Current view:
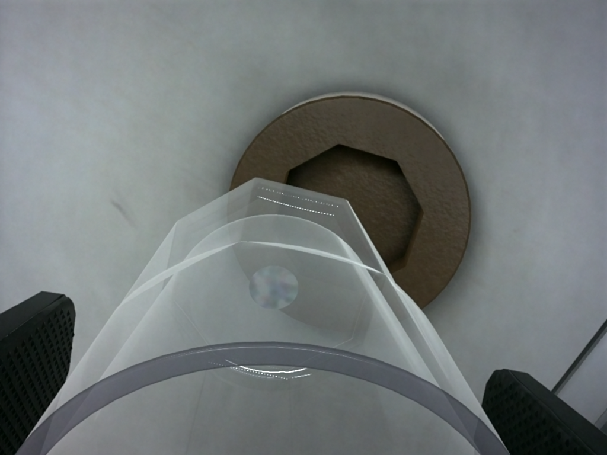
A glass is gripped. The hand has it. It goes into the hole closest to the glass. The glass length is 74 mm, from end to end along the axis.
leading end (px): (273, 284)
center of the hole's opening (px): (346, 219)
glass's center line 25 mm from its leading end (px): (271, 348)
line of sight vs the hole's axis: 15 degrees
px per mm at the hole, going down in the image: 2.8
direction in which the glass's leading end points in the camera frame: [-0.03, -0.39, 0.92]
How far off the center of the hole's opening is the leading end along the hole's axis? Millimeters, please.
Unclear when looking along the axis: roughly 80 to 106 mm. A look from the side would help.
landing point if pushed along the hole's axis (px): (313, 192)
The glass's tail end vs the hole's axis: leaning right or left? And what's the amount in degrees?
8 degrees right
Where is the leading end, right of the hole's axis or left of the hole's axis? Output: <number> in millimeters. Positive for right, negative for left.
-11.7
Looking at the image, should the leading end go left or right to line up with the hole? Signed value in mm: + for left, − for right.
-11.7
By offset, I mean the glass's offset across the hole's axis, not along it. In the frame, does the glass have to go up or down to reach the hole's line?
It has to go down in the frame.
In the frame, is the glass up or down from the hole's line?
It's up from the line in the frame.
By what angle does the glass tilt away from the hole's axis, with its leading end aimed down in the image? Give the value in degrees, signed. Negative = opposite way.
-8
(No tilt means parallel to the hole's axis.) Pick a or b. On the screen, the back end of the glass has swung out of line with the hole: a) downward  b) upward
a
